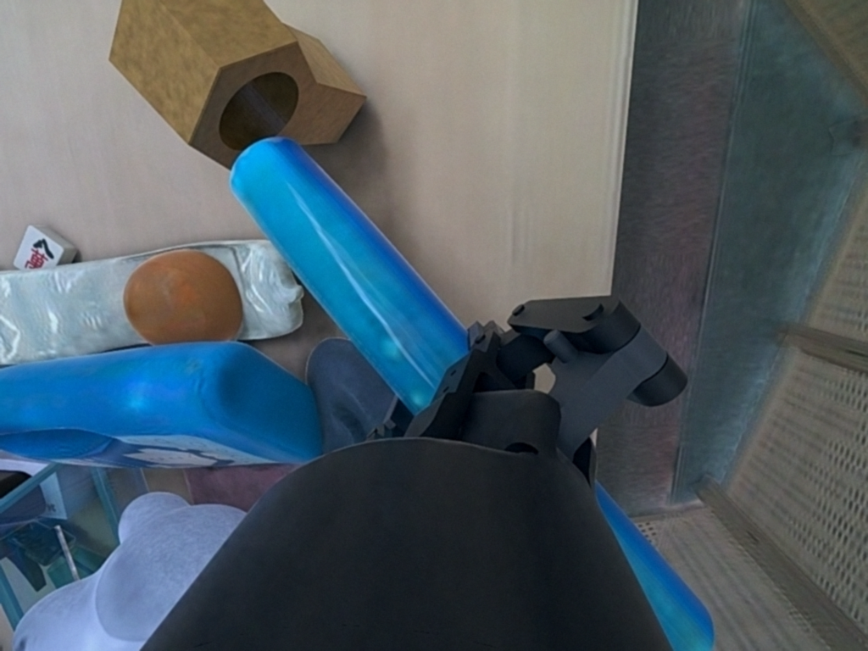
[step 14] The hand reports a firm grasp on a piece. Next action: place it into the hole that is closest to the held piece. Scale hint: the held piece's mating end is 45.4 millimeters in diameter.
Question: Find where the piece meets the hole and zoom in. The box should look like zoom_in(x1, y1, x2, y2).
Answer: zoom_in(90, 0, 580, 490)
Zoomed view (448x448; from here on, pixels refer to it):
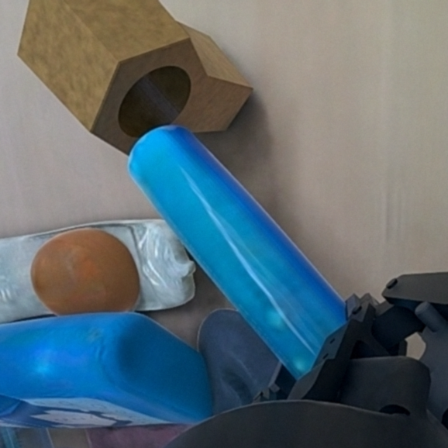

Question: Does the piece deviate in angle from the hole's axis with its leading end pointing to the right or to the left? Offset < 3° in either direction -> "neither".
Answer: neither

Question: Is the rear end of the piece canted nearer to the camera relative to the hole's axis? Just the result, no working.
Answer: yes

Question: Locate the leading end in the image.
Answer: (163, 156)

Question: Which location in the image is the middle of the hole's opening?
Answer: (156, 104)

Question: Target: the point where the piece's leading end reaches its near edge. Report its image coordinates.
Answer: (141, 135)

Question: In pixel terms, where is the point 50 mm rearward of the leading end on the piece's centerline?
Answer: (216, 219)

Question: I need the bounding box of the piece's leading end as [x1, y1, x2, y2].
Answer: [127, 123, 195, 185]

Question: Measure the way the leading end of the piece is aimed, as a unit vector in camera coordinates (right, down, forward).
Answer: [-0.65, -0.75, 0.12]

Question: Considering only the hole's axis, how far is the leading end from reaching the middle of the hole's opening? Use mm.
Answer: 22.3 mm

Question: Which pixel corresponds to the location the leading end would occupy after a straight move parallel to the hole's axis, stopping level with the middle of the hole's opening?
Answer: (135, 126)
